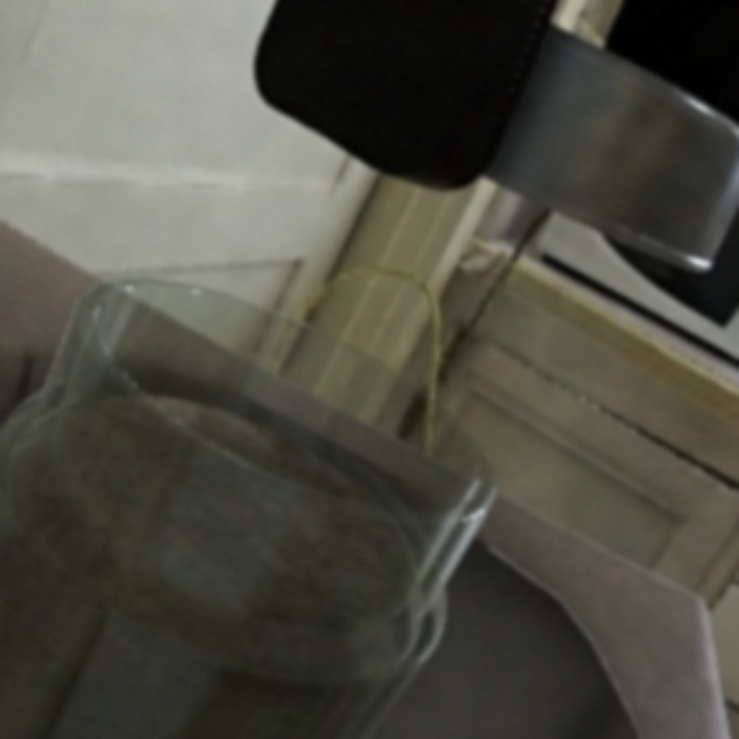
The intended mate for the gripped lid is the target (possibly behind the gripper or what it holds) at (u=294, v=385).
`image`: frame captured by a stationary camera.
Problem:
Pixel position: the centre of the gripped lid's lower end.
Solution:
(504, 168)
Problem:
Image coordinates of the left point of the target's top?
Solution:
(95, 282)
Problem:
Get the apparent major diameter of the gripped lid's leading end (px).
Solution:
454 px
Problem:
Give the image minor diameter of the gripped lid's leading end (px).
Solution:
31 px
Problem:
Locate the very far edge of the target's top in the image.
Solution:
(331, 333)
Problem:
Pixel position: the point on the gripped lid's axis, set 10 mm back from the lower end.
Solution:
(547, 76)
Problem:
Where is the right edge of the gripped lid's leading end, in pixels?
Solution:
(701, 266)
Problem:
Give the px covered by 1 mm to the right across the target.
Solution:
11.8
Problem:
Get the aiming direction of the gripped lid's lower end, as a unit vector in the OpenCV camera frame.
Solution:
[-0.40, 0.90, 0.19]
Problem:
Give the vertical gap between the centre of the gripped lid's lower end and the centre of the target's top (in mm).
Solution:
23 mm
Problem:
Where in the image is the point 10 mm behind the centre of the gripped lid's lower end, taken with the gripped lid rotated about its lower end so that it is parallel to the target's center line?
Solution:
(546, 76)
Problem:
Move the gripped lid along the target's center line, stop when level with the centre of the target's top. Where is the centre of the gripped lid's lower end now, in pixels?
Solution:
(404, 372)
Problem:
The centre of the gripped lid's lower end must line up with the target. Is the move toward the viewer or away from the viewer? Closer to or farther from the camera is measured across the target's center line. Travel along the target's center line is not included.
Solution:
toward
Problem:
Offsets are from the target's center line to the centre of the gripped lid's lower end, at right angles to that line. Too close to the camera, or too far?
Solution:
Too far.
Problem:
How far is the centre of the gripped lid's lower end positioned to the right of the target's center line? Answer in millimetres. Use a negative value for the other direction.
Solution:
9
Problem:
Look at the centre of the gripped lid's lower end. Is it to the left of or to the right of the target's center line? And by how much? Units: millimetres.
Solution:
right, 9 mm
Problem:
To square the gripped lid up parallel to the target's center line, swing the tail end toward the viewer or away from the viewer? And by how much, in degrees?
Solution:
away, 1°
